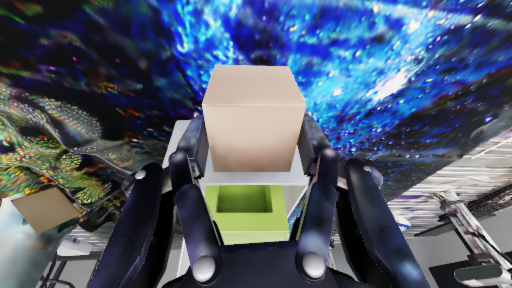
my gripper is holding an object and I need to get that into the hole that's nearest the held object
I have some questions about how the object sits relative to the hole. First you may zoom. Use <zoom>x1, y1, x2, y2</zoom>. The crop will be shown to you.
<zoom>130, 40, 350, 260</zoom>
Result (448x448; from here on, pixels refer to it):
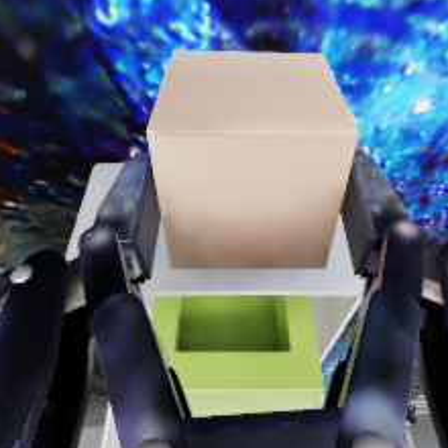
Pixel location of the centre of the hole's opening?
(233, 297)
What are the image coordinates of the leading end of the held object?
(247, 215)
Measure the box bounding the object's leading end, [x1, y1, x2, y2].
[170, 173, 326, 270]
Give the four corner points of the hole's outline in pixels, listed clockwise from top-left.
(183, 250), (280, 254), (291, 351), (174, 351)
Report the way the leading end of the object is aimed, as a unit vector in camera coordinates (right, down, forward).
[-0.04, 0.74, 0.67]
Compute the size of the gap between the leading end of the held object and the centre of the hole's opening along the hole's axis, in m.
0.0726 m
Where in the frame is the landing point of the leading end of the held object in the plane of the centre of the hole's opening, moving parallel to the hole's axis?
(232, 296)
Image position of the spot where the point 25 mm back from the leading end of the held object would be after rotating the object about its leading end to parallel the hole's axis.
(255, 173)
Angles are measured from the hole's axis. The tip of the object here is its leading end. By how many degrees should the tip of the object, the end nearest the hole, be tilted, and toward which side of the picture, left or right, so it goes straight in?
6° to the left
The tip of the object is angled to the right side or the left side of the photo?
It is angled to the right side.
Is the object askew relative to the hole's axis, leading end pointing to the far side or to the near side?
near side
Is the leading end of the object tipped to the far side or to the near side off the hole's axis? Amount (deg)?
near side, 6 degrees
